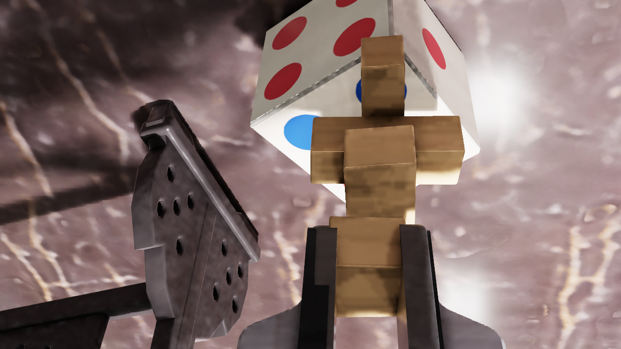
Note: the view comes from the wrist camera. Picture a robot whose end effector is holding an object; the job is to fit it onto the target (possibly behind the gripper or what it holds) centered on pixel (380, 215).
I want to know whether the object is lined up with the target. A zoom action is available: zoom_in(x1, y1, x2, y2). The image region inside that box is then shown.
zoom_in(270, 70, 520, 320)
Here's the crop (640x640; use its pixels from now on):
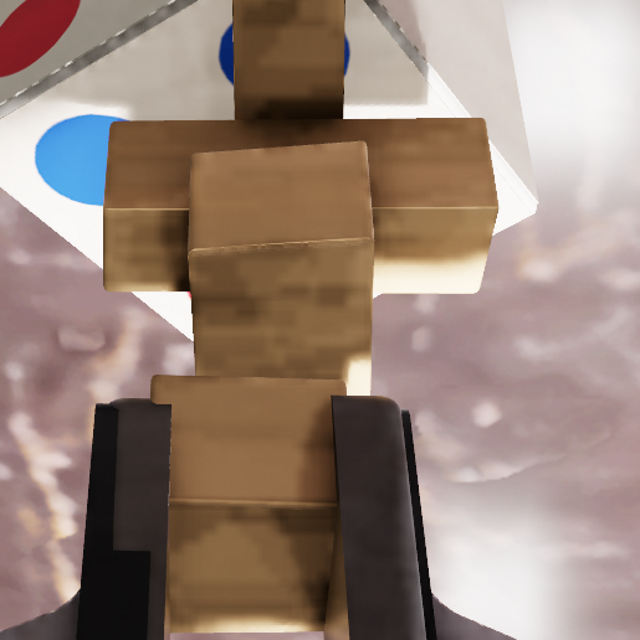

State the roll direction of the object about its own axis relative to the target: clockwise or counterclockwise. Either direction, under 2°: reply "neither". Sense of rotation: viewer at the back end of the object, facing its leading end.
neither

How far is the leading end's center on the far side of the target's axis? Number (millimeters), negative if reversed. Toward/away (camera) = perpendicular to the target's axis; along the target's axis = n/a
-5.4

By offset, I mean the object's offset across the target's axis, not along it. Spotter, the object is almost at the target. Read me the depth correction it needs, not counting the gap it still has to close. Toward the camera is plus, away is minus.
-5.4 mm

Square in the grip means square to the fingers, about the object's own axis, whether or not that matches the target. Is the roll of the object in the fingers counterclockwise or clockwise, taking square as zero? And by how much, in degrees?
Counterclockwise, 3.2°

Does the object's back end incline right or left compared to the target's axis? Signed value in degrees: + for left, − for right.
-0.5

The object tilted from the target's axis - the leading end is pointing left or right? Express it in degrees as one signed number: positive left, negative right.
0.5

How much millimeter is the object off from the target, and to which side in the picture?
3.1 mm to the left

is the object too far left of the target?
yes
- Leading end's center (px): (251, 441)
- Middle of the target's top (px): (282, 371)
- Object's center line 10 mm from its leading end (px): (252, 526)
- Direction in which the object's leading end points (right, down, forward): [0.04, -0.71, 0.71]
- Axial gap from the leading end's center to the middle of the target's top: 13.6 mm
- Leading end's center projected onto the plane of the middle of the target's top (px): (250, 336)
